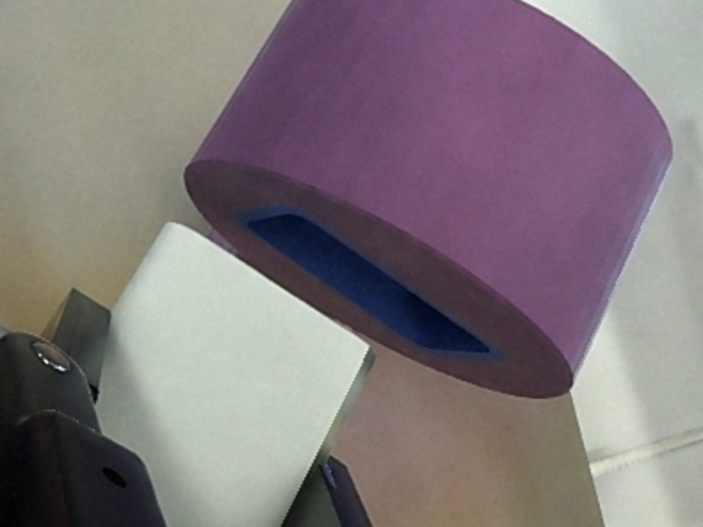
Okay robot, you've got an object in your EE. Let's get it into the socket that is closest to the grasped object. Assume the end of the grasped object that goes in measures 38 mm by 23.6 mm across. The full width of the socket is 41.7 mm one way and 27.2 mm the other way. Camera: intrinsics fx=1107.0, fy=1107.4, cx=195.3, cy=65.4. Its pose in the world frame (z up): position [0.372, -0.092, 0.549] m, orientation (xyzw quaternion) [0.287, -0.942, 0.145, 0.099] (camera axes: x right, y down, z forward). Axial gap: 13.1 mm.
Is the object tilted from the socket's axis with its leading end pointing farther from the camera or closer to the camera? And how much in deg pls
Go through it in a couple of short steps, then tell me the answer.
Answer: If it were straight, the object would be seen about 79° from end-on
It's seen about 76° from end-on
Its tail end leans 79 - 76 = 3° closer to the camera, so its leading end points farther from the camera
Final answer: 3° farther
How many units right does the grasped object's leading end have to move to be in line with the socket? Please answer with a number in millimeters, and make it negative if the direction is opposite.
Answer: 13.7
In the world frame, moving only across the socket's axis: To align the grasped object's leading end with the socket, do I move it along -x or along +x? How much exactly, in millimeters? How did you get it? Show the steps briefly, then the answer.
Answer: Move right ≈ 13.7 mm, along [-0.95, 0.00, 0.31]
Move farther from the camera ≈ 14.1 mm, along [-0.31, 0.00, -0.95]
x: 13.7 × -0.95 + 14.1 × -0.31 = -17.4 mm
Final answer: 17.4 mm -x
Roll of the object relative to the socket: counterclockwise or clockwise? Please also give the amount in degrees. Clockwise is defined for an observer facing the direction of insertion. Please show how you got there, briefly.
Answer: Across its leading end, its midline runs from [160, 231] to [364, 358]
Matched to the socket, that would run from [165, 227] to [355, 360]
So it's rolled about 12° counterclockwise
Final answer: 12° counterclockwise
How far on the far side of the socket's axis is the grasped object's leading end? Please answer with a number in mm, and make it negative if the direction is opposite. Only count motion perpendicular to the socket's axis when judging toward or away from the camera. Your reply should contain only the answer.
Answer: -14.1
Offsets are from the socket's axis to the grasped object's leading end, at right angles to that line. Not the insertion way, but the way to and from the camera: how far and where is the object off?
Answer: 14.1 mm too close to the camera
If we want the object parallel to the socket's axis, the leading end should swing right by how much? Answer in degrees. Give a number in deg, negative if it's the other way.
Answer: 1
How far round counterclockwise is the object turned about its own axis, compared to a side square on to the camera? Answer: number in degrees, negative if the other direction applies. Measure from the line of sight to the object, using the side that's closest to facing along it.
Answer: -5
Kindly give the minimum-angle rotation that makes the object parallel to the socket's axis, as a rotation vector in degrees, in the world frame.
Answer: [-3, 0, 0]
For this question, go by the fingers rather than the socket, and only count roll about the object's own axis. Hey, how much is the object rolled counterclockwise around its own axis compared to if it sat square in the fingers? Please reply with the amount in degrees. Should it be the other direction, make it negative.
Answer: 8
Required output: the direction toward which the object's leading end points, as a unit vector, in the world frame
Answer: [-0.01, -1.00, -0.05]
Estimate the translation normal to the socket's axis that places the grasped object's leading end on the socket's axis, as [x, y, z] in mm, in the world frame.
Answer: [-17.3, 0.0, -9.2]
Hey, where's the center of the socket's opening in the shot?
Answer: [364, 285]
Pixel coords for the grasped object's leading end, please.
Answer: [261, 294]
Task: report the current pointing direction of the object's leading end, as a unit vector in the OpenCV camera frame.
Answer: [0.50, -0.78, 0.38]
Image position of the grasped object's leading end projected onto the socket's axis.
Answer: [327, 352]
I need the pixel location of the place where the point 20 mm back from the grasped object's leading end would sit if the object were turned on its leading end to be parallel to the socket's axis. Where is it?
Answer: [197, 407]
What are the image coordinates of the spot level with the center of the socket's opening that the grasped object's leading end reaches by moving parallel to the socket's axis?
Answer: [301, 224]
